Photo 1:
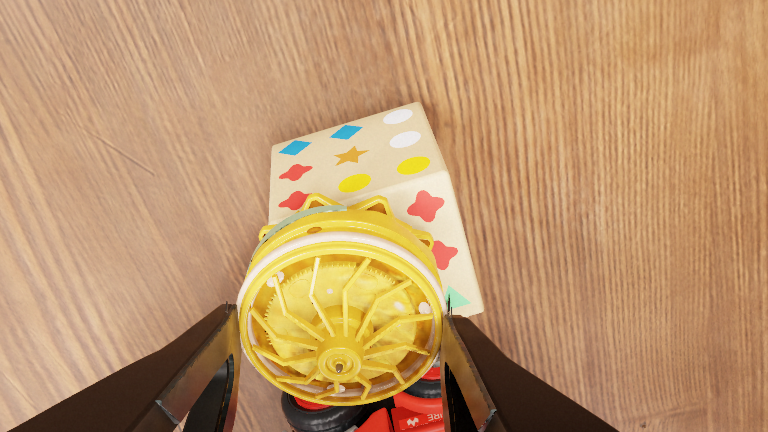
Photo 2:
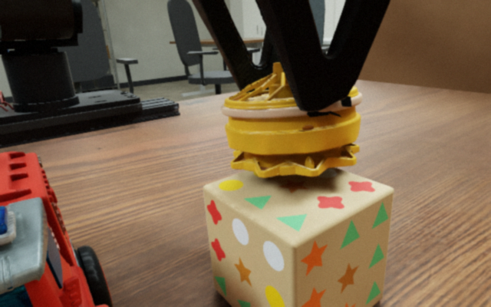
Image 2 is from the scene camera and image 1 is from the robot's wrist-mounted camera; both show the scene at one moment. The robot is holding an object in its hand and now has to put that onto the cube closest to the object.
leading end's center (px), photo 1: (345, 271)
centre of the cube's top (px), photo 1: (383, 272)
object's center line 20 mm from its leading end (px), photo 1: (342, 319)
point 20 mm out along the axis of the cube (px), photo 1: (392, 316)
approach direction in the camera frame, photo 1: [-0.12, -0.50, 0.86]
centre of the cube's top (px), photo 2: (294, 185)
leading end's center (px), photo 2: (293, 157)
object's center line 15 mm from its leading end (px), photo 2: (290, 119)
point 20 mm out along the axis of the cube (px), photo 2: (295, 132)
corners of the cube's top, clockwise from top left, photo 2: (201, 183), (295, 151), (396, 187), (294, 244)
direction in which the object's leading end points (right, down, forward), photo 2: [0.10, 0.96, 0.26]
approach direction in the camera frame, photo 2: [0.05, 0.93, 0.35]
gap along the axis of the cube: 6 mm
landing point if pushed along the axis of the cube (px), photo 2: (293, 171)
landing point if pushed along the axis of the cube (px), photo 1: (344, 258)
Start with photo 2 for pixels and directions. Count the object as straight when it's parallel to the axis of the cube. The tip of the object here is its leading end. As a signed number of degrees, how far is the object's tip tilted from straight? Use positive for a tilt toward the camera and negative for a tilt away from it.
+5°
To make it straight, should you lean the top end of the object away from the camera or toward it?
toward
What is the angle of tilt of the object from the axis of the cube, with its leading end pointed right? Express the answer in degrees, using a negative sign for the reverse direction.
4
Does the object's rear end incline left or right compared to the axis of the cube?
left
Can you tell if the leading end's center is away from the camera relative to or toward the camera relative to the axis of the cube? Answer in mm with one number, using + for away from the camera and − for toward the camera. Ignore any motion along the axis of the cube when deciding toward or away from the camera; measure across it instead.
12
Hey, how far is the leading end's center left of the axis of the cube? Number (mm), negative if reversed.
1
